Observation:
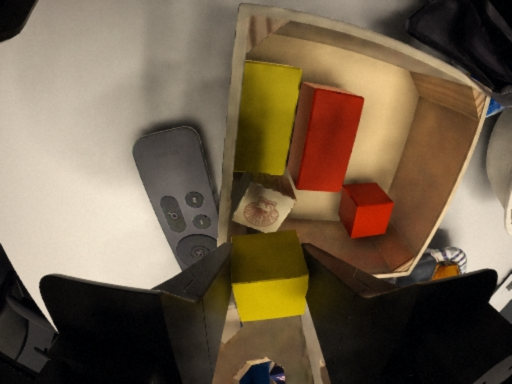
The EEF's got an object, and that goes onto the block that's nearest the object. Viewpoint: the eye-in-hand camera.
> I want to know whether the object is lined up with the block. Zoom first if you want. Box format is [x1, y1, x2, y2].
[130, 160, 320, 350]
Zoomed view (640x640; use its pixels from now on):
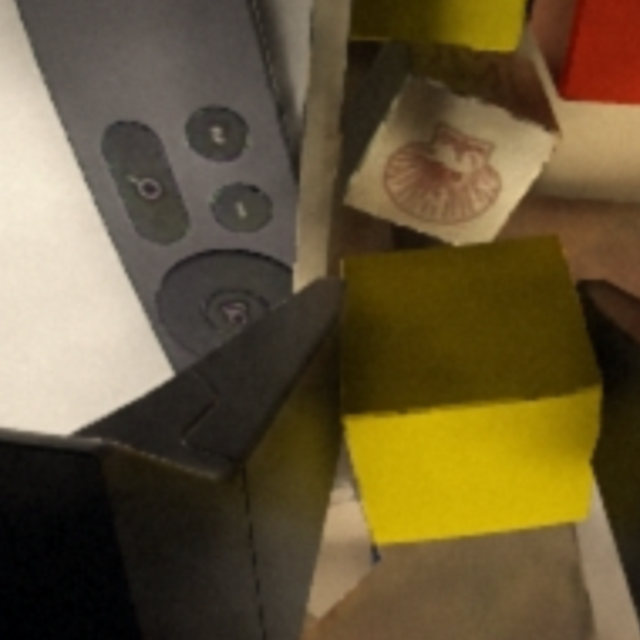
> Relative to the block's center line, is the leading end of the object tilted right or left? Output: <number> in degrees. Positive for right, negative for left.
-1
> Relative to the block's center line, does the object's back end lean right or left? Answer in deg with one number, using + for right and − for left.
1
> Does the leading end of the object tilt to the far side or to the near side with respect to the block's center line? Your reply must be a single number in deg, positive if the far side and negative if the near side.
-1
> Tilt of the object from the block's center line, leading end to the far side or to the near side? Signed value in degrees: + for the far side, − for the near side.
-1
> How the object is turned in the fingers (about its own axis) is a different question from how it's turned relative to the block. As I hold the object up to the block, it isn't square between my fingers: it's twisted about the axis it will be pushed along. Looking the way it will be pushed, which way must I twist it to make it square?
Clockwise
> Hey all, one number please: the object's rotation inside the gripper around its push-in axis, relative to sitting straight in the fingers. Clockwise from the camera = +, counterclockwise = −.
-6°
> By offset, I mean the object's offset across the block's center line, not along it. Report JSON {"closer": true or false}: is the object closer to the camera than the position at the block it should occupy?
{"closer": false}
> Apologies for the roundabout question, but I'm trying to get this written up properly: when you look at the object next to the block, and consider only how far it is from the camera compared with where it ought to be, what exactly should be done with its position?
Move it closer to the camera
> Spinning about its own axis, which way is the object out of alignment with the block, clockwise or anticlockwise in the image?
It's out anticlockwise.
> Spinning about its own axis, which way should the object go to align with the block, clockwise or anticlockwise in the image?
It should go clockwise.
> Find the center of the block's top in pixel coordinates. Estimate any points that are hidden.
(450, 171)
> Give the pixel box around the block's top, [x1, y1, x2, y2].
[336, 71, 566, 256]
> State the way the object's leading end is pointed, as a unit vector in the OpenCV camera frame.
[-0.07, -0.52, 0.85]
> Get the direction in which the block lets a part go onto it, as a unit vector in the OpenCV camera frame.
[-0.06, -0.51, 0.86]
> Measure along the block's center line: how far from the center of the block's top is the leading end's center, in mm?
33.7 mm
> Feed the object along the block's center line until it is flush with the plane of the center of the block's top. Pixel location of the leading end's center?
(438, 181)
